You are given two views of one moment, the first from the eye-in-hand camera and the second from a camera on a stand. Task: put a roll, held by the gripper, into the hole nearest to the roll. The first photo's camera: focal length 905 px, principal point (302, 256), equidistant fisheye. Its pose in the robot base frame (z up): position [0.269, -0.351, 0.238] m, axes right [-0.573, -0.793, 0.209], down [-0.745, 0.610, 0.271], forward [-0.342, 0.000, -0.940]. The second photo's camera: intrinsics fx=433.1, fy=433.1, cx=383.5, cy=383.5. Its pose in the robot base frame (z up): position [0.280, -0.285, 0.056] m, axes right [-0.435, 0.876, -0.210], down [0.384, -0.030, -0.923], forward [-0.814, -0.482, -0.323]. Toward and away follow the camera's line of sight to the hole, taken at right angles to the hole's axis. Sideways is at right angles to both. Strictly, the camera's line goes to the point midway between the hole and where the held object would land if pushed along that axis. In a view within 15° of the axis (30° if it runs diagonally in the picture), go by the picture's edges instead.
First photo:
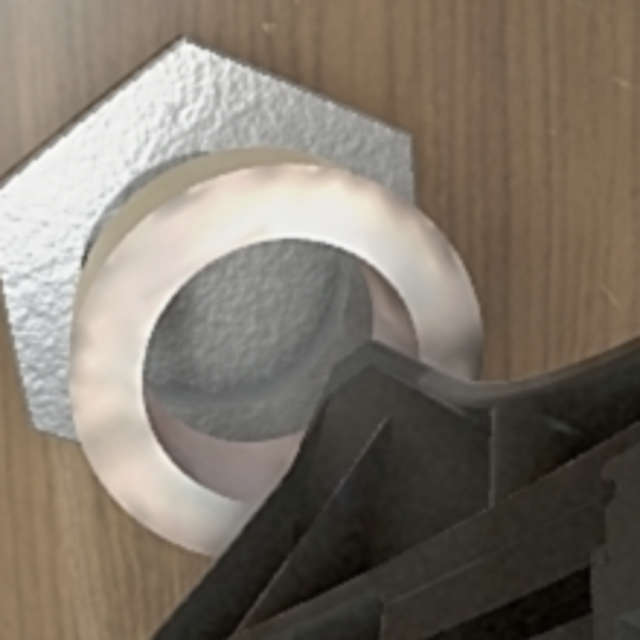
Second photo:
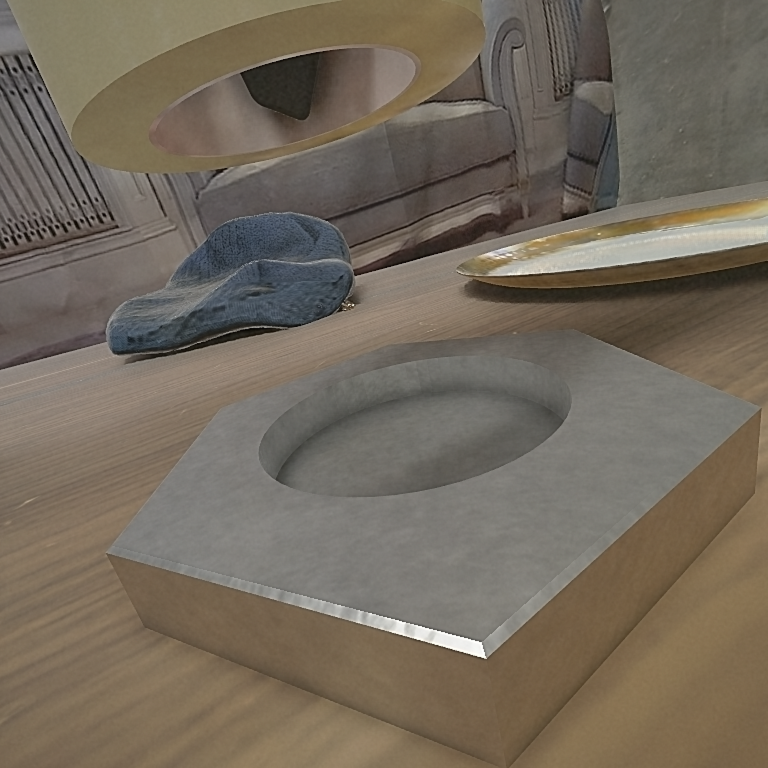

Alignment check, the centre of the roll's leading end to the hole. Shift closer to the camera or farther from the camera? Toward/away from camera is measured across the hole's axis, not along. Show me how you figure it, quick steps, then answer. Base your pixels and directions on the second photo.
The second photo: leading end at (289, 112), hole at (408, 406)
The first photo: leading end at (256, 330), hole at (216, 285)
Let g be the gap along the axis, d the offset away from the second photo's camera, and s the offset to the right in the second photo
s ≈ -10.1 mm
In the second photo it looks 55.8 mm out along the axis: 0.92 g + 0.38 d + 0.02 s = 55.8
In the first photo it looks 3.8 mm across the axis (right is positive): 0.74 d - 0.67 s = 3.8
Solving: g = 62.5 mm, d = -4.0 mm
So: farther
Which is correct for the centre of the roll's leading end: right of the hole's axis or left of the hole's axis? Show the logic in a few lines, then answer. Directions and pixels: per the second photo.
Leading end at (289, 112), hole at (408, 406)
Gap along the axis ≈ 62.2 mm
Pushed straight in, it lands at (367, 422)
Its miss has a component of 43.8 px left
Scale that way ≈ 4.35 px/mm
Offset = 43.8 / 4.35 = 10.1 mm
So: left
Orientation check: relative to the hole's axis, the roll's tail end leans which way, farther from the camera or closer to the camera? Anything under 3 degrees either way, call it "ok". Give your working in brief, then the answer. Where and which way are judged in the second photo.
Leading end at (289, 112)
10 mm back along its center line: (270, 47)
If it were straight, that would be at (273, 47)
The difference has a component of 0.2 px closer to the camera
At about 2.64 px/mm, that's 0.2 / 2.64 = 0.1 mm
Its tail end leans asin(0.1 / 10) = 1° that way, so its leading end points farther from the camera
So: ok
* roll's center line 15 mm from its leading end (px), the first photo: (271, 356)
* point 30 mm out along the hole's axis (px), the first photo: (232, 325)
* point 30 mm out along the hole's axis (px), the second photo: (381, 278)
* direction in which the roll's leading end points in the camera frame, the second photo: [0.26, 0.91, 0.33]
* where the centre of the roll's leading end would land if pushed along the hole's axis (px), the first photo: (217, 245)
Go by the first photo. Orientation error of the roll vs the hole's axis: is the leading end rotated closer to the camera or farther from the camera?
farther
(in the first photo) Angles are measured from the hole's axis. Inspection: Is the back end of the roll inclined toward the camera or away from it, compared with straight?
The back end is inclined 3° toward the camera.
